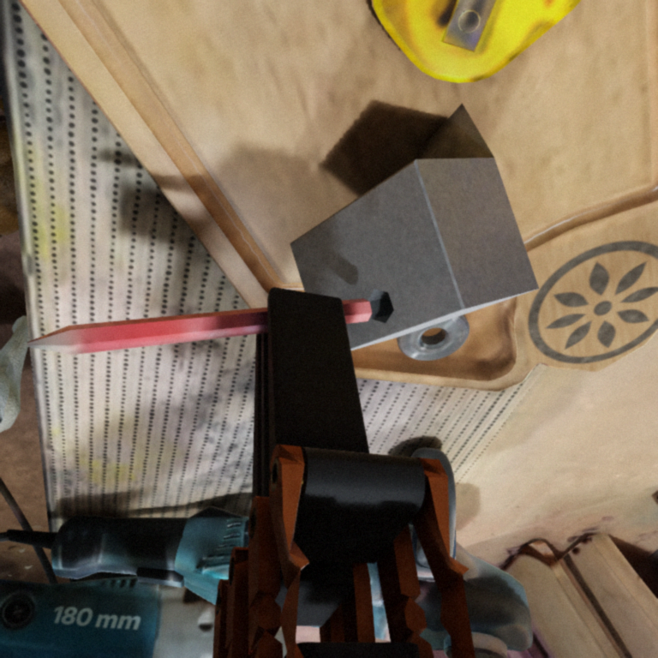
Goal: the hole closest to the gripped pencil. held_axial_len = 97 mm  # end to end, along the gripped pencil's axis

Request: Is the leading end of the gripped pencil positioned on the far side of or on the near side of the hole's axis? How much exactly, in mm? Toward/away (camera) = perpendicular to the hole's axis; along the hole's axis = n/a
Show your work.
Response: Leading end at (365, 309), hole at (380, 306)
Gap along the axis ≈ 10.9 mm
Pushed straight in, it lands at (389, 304)
Its miss has a component of 9.5 px to the near side
Scale that way ≈ 2.08 px/mm
Offset = 9.5 / 2.08 = 4.6 mm
So: Near side, 4.6 mm
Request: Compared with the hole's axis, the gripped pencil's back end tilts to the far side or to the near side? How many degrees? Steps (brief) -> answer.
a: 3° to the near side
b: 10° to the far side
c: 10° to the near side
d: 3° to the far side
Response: If it were straight, the gripped pencil would be seen about 48° from end-on
It's seen about 58° from end-on
Its back end leans 58 - 48 = 10° to the far side, so its leading end points to the near side
So: b
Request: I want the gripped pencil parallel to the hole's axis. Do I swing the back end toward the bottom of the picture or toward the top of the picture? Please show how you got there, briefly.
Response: Leading end at (365, 309)
50 mm back along its center line: (215, 325)
If it were straight, that would be at (231, 341)
The difference has a component of 19.9 px toward the top of the picture
At about 3.63 px/mm, that's 19.9 / 3.63 = 5.5 mm
Its back end leans asin(5.5 / 50) = 6° that way, so its leading end points toward the bottom of the picture
So: Down
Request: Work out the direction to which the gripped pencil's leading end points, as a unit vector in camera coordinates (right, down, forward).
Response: [0.88, -0.10, 0.47]
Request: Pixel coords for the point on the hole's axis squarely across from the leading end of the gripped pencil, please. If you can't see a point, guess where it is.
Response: (356, 311)
